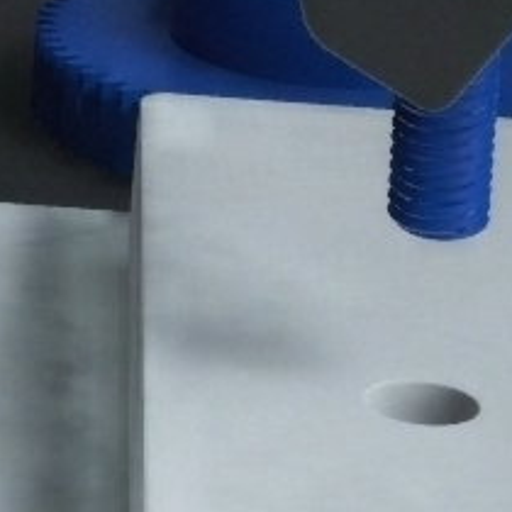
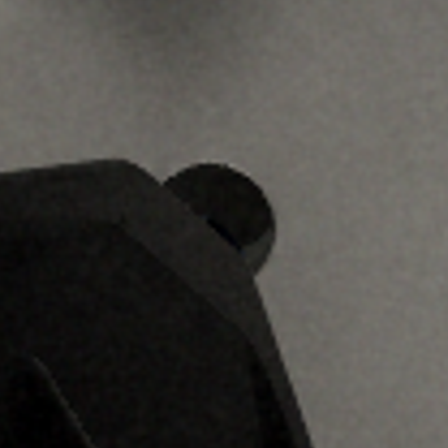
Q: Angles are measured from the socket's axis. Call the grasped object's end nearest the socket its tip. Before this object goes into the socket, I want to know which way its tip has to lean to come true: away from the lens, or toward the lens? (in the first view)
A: Toward the lens

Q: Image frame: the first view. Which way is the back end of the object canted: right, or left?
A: It's canted left.

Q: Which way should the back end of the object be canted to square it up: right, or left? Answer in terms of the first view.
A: It should be canted right.
